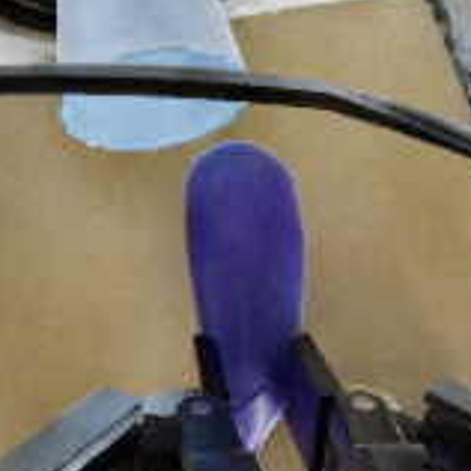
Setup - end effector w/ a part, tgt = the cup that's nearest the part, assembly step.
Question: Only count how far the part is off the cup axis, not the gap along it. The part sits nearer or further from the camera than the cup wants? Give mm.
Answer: Further, 18.7 mm.
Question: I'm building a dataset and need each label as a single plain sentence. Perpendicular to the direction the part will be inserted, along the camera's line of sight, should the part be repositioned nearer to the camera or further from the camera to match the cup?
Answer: It should be repositioned nearer to the camera.
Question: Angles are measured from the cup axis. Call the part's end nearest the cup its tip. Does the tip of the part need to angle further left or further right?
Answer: Further left
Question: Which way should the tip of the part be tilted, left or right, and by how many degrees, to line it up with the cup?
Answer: Left, 6 degrees
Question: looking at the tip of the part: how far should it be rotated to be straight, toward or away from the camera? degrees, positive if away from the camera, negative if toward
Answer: +10°
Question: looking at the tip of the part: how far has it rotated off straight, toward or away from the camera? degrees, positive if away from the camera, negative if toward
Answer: -10°
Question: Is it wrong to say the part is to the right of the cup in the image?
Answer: No
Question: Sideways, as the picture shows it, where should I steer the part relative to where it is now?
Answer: Further left
